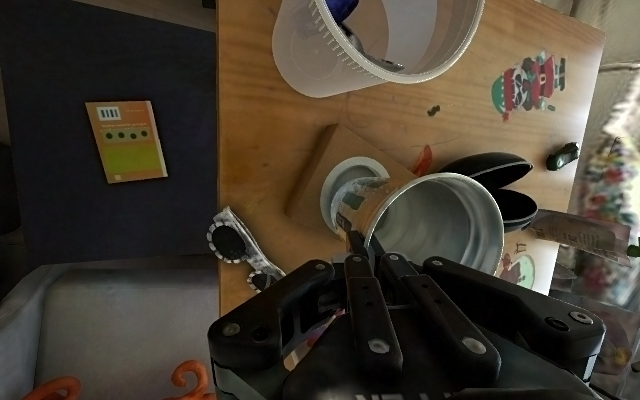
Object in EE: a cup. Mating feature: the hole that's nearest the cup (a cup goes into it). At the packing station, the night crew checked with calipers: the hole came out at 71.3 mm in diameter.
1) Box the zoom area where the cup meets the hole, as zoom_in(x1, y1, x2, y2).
zoom_in(270, 40, 560, 330)
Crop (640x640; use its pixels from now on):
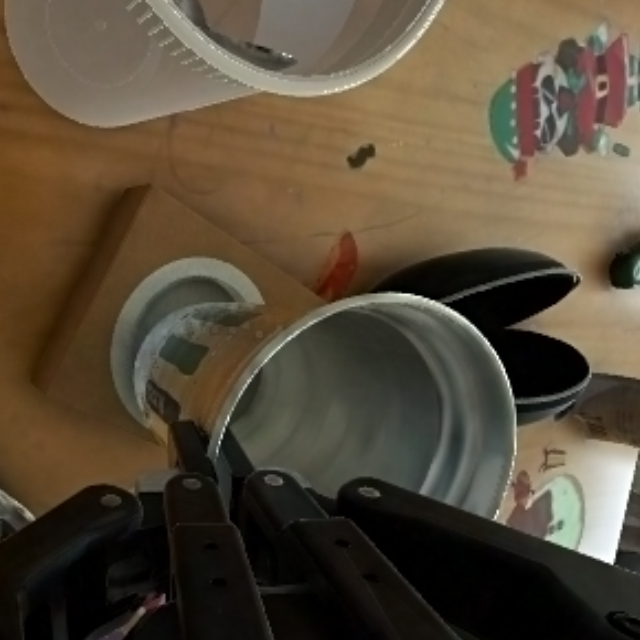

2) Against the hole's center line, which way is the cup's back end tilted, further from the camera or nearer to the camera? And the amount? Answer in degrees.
nearer, 8°

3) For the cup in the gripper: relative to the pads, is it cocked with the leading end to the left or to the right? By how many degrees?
left, 11°

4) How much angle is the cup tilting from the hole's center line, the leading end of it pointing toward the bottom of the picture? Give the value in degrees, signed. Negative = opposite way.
-3
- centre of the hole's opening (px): [195, 349]
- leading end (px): [199, 372]
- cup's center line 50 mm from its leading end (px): [247, 400]
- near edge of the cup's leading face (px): [138, 349]
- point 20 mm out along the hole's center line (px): [218, 357]
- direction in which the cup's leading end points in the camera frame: [-0.23, -0.19, 0.96]
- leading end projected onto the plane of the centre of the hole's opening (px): [192, 369]
